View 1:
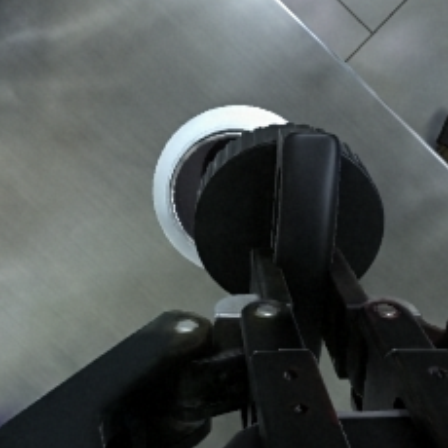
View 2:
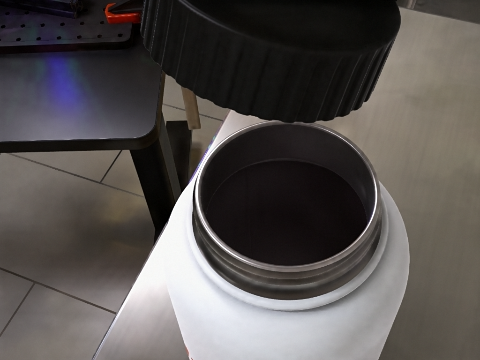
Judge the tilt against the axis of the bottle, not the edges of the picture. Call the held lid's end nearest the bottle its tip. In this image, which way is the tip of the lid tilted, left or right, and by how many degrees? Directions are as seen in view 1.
Left, 3 degrees

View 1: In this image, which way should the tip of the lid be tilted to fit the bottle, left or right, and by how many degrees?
Right, 3 degrees

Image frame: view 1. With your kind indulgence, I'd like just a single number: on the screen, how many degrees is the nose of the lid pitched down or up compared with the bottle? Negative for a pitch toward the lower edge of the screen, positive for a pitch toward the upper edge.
+18°

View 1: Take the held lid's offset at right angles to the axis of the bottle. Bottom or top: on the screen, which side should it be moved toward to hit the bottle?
top

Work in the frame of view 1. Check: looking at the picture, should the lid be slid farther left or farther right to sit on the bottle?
Farther left
